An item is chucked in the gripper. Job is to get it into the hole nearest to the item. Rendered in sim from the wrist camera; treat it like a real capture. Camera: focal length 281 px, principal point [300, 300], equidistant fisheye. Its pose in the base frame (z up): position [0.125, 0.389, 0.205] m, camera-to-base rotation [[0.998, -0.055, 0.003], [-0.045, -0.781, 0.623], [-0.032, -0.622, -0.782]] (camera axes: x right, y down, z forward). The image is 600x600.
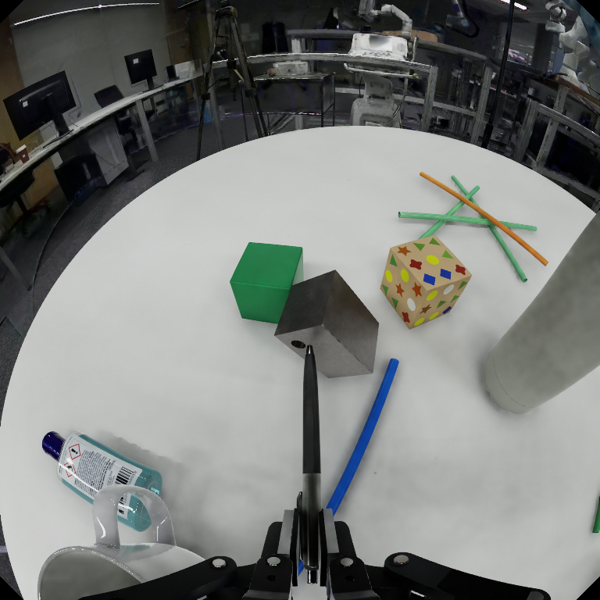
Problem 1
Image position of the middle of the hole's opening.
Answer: [298, 344]
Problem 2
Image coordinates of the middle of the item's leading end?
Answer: [309, 345]
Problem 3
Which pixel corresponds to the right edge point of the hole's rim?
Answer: [305, 346]
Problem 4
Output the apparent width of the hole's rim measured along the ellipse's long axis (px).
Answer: 15
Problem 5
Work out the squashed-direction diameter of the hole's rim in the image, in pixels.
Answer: 7
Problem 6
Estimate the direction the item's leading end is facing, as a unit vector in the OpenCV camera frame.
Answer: [0.00, -0.75, 0.66]
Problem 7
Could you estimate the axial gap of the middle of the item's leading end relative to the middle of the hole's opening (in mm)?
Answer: 3.4
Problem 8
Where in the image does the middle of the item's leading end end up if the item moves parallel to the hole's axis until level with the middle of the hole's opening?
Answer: [310, 341]
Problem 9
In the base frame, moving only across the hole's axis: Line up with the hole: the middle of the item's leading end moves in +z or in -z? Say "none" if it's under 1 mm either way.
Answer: -z
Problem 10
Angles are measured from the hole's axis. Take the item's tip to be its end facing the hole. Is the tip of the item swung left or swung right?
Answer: It's swung left.
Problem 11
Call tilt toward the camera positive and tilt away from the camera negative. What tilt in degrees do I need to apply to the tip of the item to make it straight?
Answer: +5°
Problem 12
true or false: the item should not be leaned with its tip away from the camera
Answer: true
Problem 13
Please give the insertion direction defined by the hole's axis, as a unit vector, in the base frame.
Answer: [0.29, 0.96, 0.00]
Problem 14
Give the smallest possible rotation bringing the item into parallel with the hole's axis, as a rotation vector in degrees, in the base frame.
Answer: [3, -1, -14]
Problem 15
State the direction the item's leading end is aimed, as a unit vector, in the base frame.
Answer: [0.05, 1.00, -0.05]
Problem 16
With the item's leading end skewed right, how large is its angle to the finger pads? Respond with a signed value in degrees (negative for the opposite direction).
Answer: -1
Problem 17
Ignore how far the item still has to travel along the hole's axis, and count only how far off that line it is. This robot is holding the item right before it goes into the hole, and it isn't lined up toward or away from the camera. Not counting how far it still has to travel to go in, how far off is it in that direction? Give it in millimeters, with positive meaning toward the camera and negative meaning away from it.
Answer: +8.8 mm
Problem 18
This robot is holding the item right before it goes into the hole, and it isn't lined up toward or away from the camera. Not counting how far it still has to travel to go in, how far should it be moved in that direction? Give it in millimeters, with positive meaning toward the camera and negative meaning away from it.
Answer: -8.8 mm
